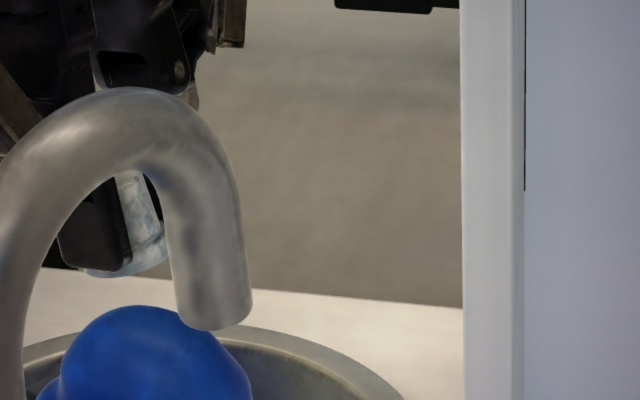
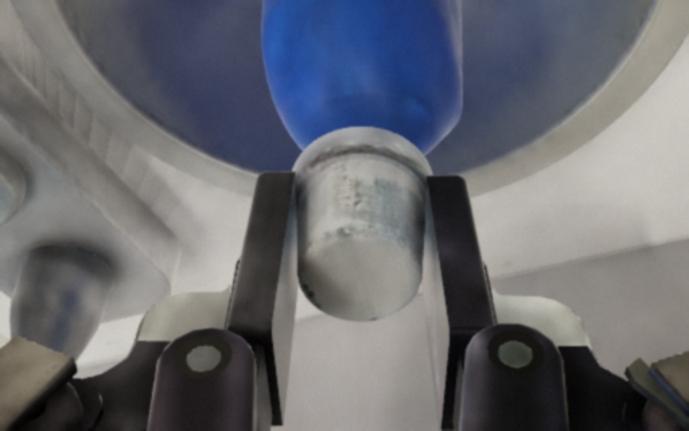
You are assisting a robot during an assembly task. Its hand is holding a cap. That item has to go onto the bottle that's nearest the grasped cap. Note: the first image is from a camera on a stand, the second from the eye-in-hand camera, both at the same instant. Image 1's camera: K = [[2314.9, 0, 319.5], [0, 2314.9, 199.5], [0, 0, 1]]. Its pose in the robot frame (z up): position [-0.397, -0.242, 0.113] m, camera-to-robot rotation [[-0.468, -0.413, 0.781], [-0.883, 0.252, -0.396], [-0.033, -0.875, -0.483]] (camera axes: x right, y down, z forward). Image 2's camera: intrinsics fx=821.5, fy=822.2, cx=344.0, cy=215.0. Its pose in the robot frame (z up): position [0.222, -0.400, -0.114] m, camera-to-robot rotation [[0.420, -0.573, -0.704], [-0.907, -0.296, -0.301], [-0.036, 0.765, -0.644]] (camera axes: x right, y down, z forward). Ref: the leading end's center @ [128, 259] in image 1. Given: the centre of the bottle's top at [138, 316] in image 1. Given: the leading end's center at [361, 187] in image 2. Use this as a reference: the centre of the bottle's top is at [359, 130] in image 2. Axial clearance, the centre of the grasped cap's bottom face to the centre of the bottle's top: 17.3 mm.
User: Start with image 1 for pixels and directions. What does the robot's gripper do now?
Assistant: Tilt the cap's tail end 9° right and 9° to the near side, pivoting on its leading end. Move the cap 2.5 mm to the near side. Then slide it straight on.
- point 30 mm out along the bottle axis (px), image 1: [130, 223]
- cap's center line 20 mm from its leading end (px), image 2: [359, 260]
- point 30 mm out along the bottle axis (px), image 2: [355, 254]
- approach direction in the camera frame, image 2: [0.04, -0.76, 0.64]
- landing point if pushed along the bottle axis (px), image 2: [363, 119]
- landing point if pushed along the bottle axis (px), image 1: [132, 312]

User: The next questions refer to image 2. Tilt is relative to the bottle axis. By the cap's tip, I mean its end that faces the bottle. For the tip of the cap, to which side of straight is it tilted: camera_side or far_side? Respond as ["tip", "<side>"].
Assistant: ["tip", "far_side"]

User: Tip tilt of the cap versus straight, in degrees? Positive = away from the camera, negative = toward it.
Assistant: +13°

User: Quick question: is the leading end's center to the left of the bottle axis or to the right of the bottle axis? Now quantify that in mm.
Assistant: right, 0.8 mm
